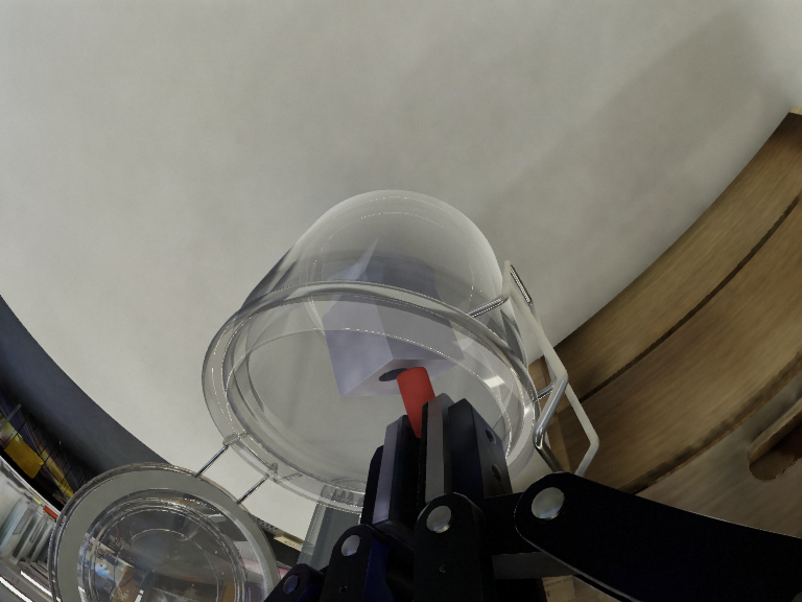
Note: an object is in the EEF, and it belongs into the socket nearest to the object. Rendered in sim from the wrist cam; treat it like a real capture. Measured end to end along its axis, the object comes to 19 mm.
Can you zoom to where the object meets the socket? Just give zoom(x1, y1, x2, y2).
zoom(370, 320, 480, 430)
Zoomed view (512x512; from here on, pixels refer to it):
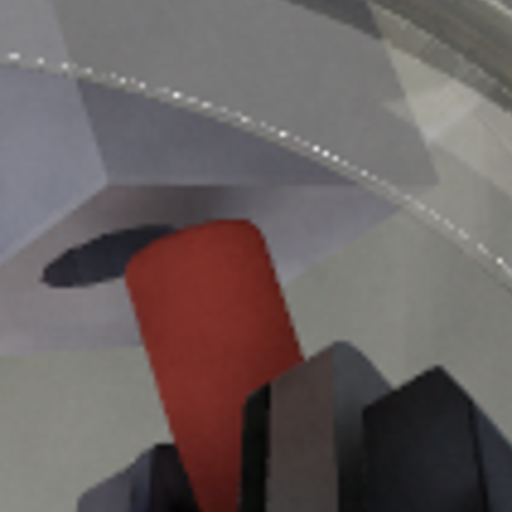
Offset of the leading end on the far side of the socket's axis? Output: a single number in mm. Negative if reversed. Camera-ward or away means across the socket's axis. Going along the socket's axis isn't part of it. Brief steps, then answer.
Leading end at [189, 245], socket at [111, 257]
Gap along the axis ≈ 2.5 mm
Pushed straight in, it lands at [177, 210]
Its miss has a component of 24.2 px towards the camera
Scale that way ≈ 4.71 px/mm
Offset = 24.2 / 4.71 = 5.1 mm
Answer: -5.1
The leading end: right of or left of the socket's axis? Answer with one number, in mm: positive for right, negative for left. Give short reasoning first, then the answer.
Leading end at [189, 245], socket at [111, 257]
Gap along the axis ≈ 2.5 mm
Pushed straight in, it lands at [177, 210]
Its miss has a component of 77.6 px right
Scale that way ≈ 15.1 px/mm
Offset = 77.6 / 15.1 = 5.1 mm
Answer: 5.1
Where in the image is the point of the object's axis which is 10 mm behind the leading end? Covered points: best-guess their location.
[239, 390]
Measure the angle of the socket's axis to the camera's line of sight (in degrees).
72 degrees
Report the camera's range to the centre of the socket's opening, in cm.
11.1 cm
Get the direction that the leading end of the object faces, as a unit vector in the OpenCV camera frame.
[-0.30, -0.83, 0.48]
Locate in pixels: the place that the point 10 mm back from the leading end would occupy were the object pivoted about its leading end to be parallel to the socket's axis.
[239, 390]
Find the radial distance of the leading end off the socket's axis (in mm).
7.3 mm
